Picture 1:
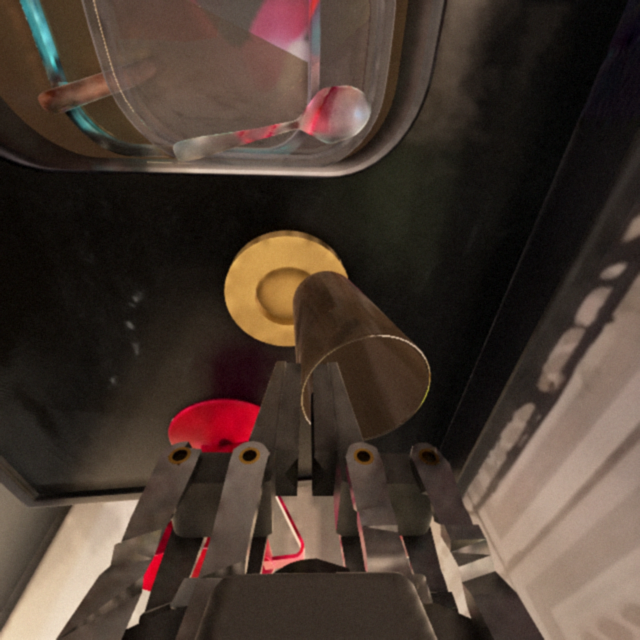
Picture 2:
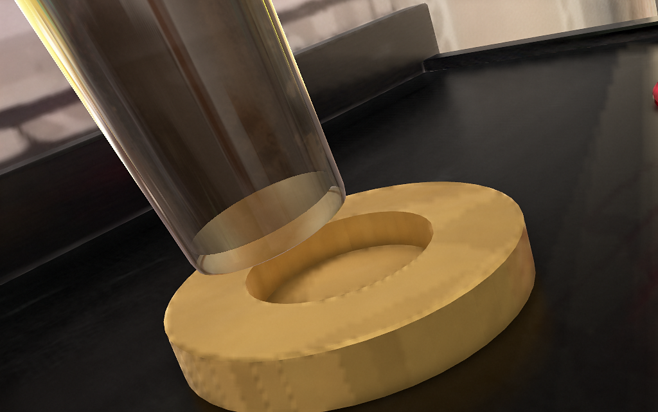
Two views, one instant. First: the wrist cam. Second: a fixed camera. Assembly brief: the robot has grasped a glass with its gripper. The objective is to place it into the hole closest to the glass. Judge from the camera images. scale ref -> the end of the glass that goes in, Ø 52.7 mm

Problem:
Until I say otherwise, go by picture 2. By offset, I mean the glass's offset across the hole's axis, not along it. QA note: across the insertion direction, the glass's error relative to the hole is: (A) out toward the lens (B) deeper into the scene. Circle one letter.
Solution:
B
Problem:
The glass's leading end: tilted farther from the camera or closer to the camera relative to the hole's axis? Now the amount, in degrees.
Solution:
0 degrees
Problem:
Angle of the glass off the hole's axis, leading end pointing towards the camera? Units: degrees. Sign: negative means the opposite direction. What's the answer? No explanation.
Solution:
0
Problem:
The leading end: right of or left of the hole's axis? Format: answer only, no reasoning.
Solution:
left
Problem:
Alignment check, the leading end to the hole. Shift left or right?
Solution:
right
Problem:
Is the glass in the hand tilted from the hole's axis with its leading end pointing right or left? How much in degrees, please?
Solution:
right, 8 degrees
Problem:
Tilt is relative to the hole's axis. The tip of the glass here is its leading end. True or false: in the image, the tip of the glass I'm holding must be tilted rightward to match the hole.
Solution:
False
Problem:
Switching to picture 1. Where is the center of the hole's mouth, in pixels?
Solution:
(288, 298)
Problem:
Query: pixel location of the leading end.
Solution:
(324, 300)
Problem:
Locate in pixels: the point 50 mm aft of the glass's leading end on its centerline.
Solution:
(338, 331)
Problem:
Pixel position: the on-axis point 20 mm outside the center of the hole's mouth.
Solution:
(288, 311)
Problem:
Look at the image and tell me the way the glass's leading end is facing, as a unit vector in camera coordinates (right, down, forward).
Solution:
[-0.17, -0.45, 0.88]
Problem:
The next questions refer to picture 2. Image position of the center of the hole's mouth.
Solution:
(338, 252)
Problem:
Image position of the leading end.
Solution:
(271, 230)
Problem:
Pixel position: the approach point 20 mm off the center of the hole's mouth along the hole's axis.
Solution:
(316, 186)
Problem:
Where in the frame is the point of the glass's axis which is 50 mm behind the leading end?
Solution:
(193, 80)
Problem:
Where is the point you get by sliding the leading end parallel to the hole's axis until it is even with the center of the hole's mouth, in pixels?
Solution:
(276, 244)
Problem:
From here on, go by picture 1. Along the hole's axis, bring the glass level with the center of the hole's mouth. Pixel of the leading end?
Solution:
(323, 297)
